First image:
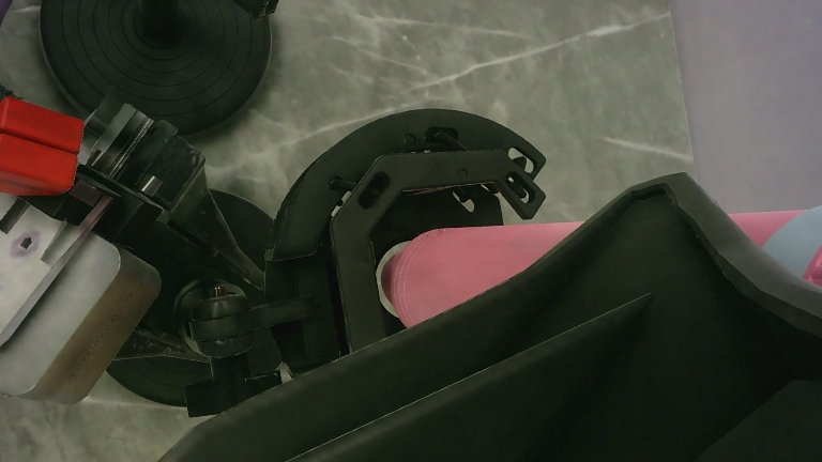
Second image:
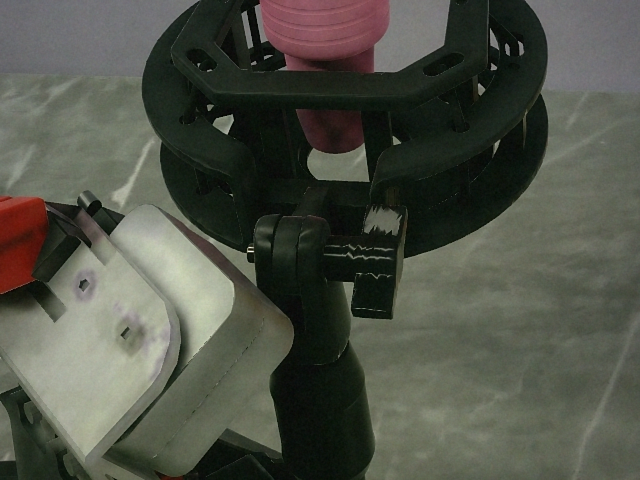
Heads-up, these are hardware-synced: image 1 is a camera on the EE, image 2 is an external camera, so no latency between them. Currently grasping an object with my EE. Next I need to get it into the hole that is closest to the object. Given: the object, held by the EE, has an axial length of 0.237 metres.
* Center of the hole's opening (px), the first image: (416, 280)
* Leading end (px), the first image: (403, 278)
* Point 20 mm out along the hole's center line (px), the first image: (436, 283)
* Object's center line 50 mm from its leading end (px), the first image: (463, 288)
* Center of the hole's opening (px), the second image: (353, 146)
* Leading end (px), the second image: (337, 137)
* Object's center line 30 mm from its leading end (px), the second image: (328, 43)
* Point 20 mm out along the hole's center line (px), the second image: (346, 88)
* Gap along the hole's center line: 8.6 mm
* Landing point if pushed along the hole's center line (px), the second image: (340, 162)
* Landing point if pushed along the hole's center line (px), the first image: (395, 277)
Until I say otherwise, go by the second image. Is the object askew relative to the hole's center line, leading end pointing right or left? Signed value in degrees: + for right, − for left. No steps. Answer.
-1
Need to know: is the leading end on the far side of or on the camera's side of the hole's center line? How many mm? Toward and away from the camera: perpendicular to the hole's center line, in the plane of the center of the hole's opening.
Camera's side, 6.1 mm
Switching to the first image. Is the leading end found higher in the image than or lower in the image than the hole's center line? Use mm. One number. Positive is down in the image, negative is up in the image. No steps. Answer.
-0.2
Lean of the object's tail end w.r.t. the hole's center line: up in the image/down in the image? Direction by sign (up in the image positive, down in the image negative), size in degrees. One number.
-1
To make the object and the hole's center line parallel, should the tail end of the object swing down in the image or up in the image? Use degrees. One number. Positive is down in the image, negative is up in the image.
-1
